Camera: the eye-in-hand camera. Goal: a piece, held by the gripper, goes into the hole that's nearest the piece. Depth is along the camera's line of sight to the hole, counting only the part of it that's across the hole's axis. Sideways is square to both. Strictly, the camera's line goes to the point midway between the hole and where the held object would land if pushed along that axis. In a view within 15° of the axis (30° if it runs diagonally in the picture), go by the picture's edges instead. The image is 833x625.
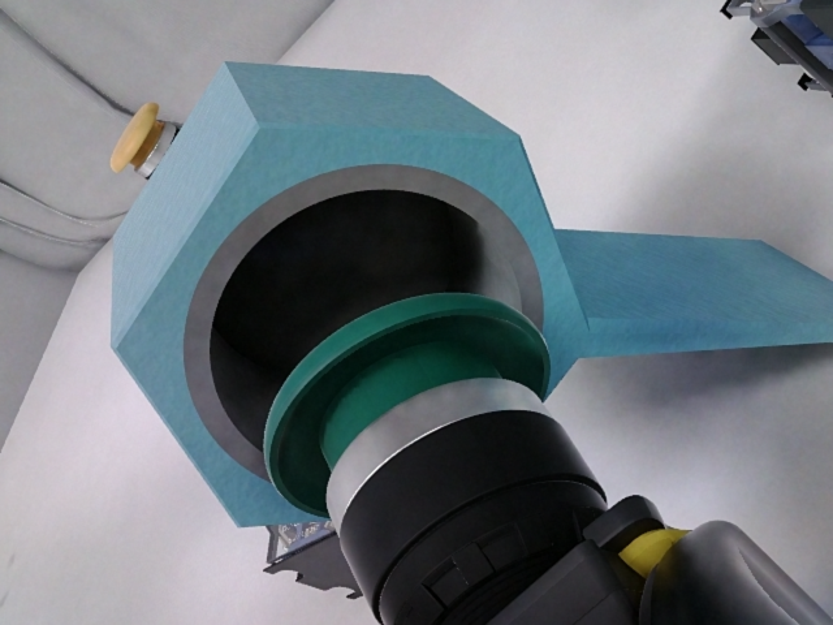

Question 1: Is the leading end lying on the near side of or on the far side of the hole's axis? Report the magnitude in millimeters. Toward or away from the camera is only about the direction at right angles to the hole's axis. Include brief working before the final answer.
Leading end at (397, 389), hole at (372, 343)
Gap along the axis ≈ 9.1 mm
Pushed straight in, it lands at (380, 357)
Its miss has a component of 15.9 px to the far side
Scale that way ≈ 6.31 px/mm
Offset = 15.9 / 6.31 = 2.5 mm
Final answer: 2.5 mm to the far side
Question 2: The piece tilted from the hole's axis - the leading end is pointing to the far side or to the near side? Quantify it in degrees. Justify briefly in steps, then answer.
If it were straight, the piece would be seen about 33° from end-on
It's seen about 53° from end-on
Its tail end leans 53 - 33 = 20° to the far side, so its leading end points to the near side
Final answer: 20° to the near side
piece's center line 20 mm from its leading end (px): (462, 512)
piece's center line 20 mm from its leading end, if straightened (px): (443, 476)
